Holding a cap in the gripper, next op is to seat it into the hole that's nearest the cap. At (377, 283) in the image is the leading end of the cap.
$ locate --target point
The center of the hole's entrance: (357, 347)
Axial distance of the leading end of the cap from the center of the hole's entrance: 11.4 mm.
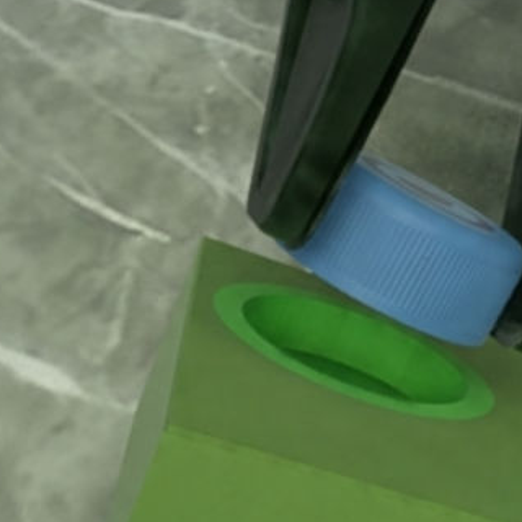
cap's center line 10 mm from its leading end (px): (413, 219)
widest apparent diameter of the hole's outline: 241 px
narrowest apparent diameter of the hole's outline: 69 px
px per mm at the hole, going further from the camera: 2.0
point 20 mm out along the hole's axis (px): (410, 219)
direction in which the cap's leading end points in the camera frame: [-0.50, 0.86, 0.12]
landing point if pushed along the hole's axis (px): (347, 357)
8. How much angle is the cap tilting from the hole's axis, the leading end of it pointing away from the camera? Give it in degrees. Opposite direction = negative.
-3
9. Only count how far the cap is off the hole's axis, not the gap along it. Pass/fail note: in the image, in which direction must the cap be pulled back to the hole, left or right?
Right
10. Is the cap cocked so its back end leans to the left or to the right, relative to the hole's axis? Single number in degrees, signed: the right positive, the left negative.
7
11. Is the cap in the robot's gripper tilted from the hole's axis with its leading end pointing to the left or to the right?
left
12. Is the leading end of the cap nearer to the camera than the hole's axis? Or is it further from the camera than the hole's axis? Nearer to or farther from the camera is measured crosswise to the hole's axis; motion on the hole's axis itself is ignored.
nearer
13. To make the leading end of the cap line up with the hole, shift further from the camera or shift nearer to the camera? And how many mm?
6 mm further
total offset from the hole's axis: 6 mm
